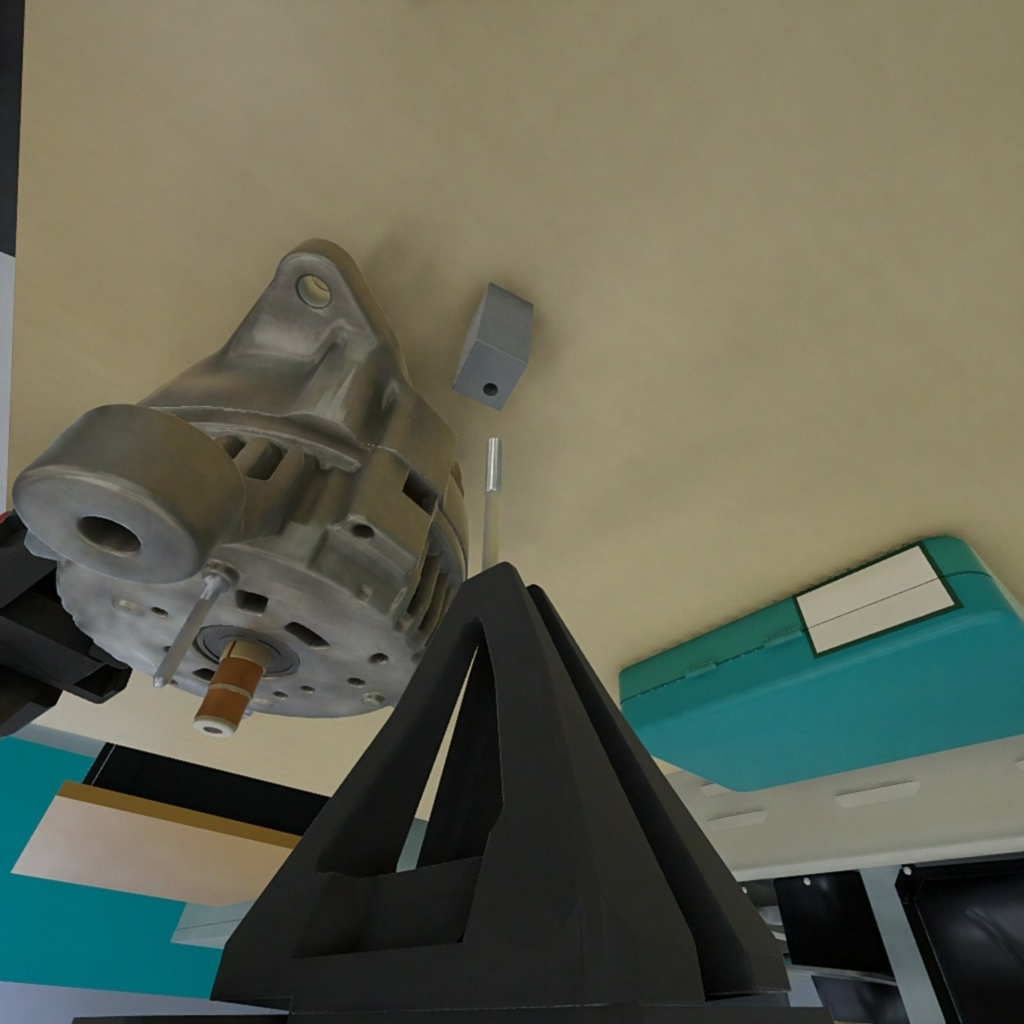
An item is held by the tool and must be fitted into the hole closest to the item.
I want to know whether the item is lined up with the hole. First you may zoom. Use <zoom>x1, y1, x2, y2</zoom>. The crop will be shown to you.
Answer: <zoom>440, 340, 600, 500</zoom>
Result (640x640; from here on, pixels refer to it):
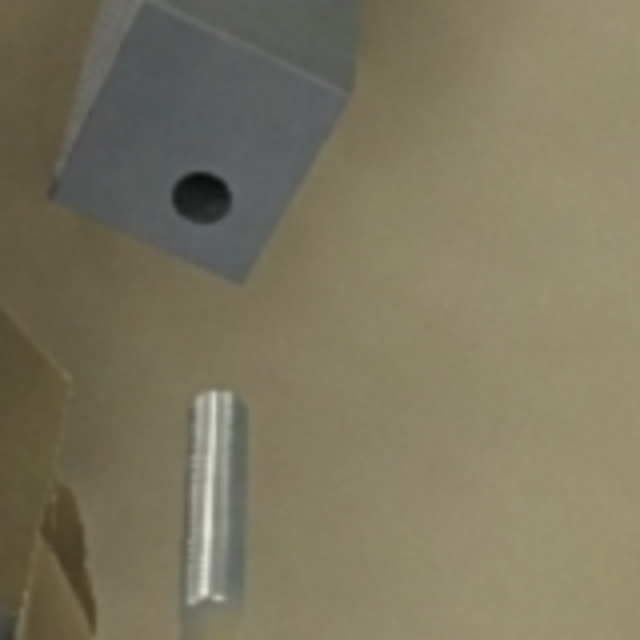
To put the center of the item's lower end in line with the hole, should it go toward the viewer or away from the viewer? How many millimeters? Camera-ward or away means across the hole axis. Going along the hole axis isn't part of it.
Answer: 0 mm
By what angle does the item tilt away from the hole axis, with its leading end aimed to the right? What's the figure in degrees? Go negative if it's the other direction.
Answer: -3.9
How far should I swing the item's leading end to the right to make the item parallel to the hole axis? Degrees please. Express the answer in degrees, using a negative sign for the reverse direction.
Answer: 3.9
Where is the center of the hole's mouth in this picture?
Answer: [201, 198]
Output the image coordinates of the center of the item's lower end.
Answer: [218, 409]
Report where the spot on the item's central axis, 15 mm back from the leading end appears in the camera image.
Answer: [214, 534]
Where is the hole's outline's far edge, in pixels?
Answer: [198, 224]
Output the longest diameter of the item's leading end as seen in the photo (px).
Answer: 60
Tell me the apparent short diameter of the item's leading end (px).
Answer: 47
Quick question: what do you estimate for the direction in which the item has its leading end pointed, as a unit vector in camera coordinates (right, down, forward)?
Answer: [0.00, -0.72, 0.69]
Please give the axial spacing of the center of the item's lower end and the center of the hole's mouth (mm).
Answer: 29
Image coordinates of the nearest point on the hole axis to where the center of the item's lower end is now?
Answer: [166, 399]
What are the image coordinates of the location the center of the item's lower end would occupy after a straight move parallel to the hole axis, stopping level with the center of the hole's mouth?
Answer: [248, 208]
